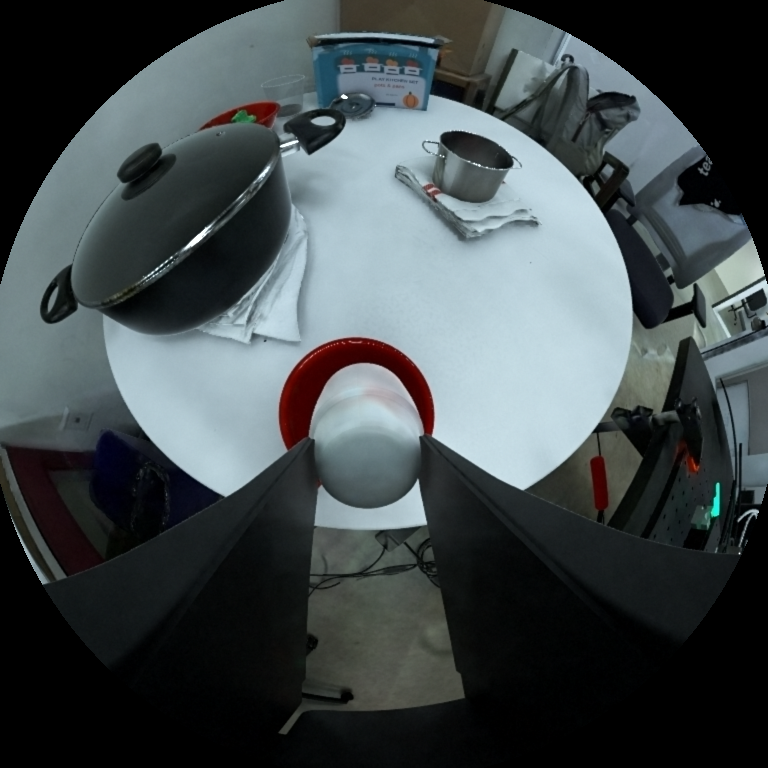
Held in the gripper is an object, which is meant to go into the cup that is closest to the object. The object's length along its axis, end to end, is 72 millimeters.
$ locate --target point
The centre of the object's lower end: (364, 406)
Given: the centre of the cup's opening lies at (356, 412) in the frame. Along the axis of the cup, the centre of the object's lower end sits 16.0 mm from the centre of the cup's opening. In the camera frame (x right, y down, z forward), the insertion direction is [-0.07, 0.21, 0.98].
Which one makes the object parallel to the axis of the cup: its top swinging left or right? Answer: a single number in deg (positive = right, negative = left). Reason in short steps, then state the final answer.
Leading end at (364, 406)
50 mm back along its center line: (367, 455)
If it were straight, that would be at (364, 387)
The difference has a component of 3.8 px right
At about 3.01 px/mm, that's 3.8 / 3.01 = 1.3 mm
Its top leans asin(1.3 / 50) = 1° that way, so its leading end points left
Answer: -1
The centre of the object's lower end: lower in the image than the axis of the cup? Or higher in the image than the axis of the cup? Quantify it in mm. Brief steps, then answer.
Leading end at (364, 406), cup at (356, 412)
Gap along the axis ≈ 16.0 mm
Pushed straight in, it lands at (364, 410)
Its miss has a component of 2.3 px toward the top of the picture
Scale that way ≈ 1.75 px/mm
Offset = 2.3 / 1.75 = 1.3 mm
Answer: Higher, 1.3 mm
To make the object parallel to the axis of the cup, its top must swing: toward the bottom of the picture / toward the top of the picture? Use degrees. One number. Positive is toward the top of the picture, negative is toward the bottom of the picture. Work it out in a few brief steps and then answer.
Leading end at (364, 406)
50 mm back along its center line: (367, 455)
If it were straight, that would be at (364, 387)
The difference has a component of 67.0 px toward the bottom of the picture
At about 2.99 px/mm, that's 67.0 / 2.99 = 22.4 mm
Its top leans asin(22.4 / 50) = 27° that way, so its leading end points toward the top of the picture
Answer: 27
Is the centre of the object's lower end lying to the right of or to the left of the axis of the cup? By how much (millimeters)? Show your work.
Leading end at (364, 406), cup at (356, 412)
Gap along the axis ≈ 16.0 mm
Pushed straight in, it lands at (364, 410)
Its miss has a component of 7.5 px right
Scale that way ≈ 1.76 px/mm
Offset = 7.5 / 1.76 = 4.3 mm
Answer: Right, 4.3 mm
